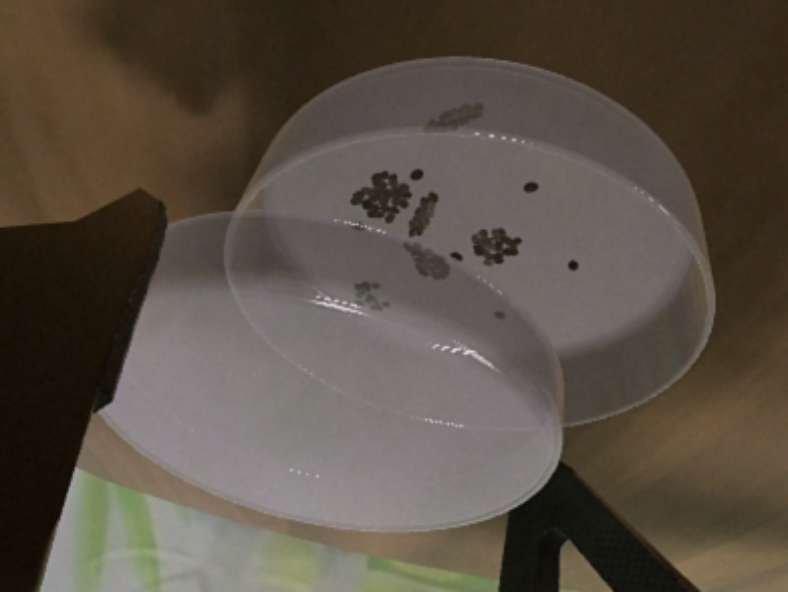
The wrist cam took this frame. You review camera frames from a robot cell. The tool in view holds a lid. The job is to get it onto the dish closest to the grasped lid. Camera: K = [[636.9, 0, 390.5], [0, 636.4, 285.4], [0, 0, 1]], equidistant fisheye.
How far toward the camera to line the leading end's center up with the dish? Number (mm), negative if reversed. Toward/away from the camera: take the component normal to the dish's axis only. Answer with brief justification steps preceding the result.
Leading end at (320, 385), dish at (461, 325)
Gap along the axis ≈ 9.7 mm
Pushed straight on, it lands at (332, 344)
Its miss has a component of 47.1 px away from the camera
Scale that way ≈ 2.73 px/mm
Offset = 47.1 / 2.73 = 17.3 mm
So: 17.3
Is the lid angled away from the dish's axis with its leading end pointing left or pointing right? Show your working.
Leading end at (320, 385)
10 mm back along its center line: (310, 431)
If it were straight, that would be at (307, 432)
The difference has a component of 2.5 px right
At about 5.36 px/mm, that's 2.5 / 5.36 = 0.5 mm
Its back end leans asin(0.5 / 10) = 3° that way, so its leading end points left
So: Left
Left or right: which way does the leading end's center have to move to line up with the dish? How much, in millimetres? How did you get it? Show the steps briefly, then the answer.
Leading end at (320, 385), dish at (461, 325)
Gap along the axis ≈ 9.7 mm
Pushed straight on, it lands at (332, 344)
Its miss has a component of 121.3 px left
Scale that way ≈ 5.3 px/mm
Offset = 121.3 / 5.3 = 22.9 mm
So: Right, 22.9 mm
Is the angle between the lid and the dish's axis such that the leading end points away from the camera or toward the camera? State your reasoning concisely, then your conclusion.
If it were straight, the lid would be seen about 65° from end-on
It's seen about 60° from end-on
Its back end leans 65 - 60 = 5° toward the camera, so its leading end points away from the camera
So: Away
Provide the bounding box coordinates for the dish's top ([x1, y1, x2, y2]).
[227, 130, 713, 431]
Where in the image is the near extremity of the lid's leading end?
(334, 214)
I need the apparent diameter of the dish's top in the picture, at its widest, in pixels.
493 px
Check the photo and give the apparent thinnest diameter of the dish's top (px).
297 px
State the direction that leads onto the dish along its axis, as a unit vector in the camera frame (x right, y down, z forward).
[0.20, -0.79, 0.58]
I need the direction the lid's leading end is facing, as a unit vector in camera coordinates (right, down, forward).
[0.14, -0.75, 0.65]
